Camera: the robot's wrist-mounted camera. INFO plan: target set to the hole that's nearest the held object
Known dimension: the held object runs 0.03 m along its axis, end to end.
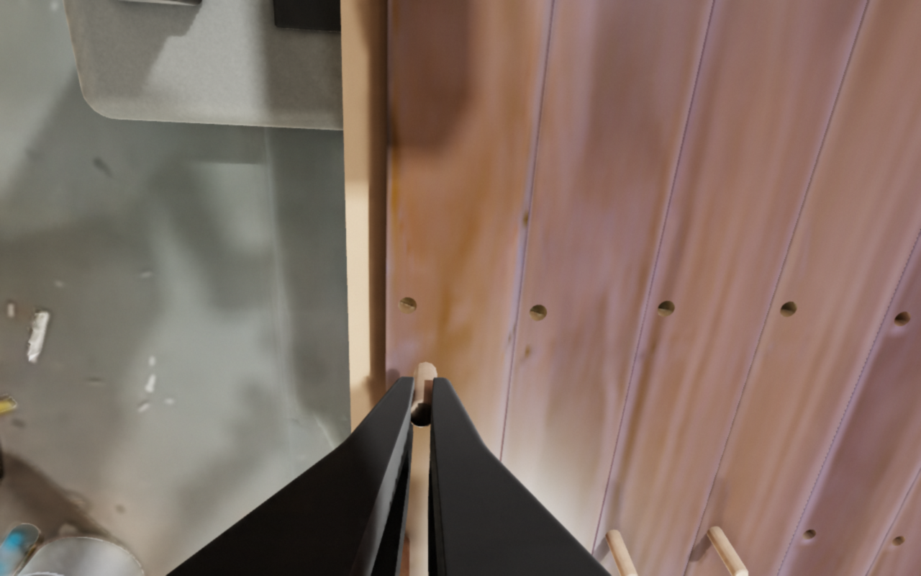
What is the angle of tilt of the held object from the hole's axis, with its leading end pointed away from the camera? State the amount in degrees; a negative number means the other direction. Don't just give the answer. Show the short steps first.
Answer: Leading end at (425, 372)
30 mm back along its center line: (421, 414)
If it were straight, that would be at (428, 456)
The difference has a component of 37.2 px nearer to the camera
At about 4.18 px/mm, that's 37.2 / 4.18 = 8.9 mm
Its tail end leans asin(8.9 / 30) = 17° that way, so its leading end points further from the camera
=> +17

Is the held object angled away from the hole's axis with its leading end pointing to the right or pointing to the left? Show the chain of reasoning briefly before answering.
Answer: Leading end at (425, 372)
30 mm back along its center line: (421, 414)
If it were straight, that would be at (428, 456)
The difference has a component of 7.0 px to the left
At about 5.2 px/mm, that's 7.0 / 5.2 = 1.3 mm
Its tail end leans asin(1.3 / 30) = 2° that way, so its leading end points to the right
=> right

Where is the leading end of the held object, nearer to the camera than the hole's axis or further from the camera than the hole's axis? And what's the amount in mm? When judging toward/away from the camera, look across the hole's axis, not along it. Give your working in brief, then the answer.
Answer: Leading end at (425, 372), hole at (407, 305)
Gap along the axis ≈ 30.9 mm
Pushed straight in, it lands at (423, 315)
Its miss has a component of 10.3 px further from the camera
Scale that way ≈ 3.03 px/mm
Offset = 10.3 / 3.03 = 3.4 mm
=> further, 3.4 mm

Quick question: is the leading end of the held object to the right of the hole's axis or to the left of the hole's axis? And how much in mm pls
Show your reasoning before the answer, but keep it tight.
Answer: Leading end at (425, 372), hole at (407, 305)
Gap along the axis ≈ 30.9 mm
Pushed straight in, it lands at (423, 315)
Its miss has a component of 16.2 px to the right
Scale that way ≈ 3.38 px/mm
Offset = 16.2 / 3.38 = 4.8 mm
=> right, 4.8 mm
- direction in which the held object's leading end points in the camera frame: [-0.04, -0.11, 0.99]
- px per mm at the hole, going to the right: 3.4
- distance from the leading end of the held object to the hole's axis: 5.9 mm
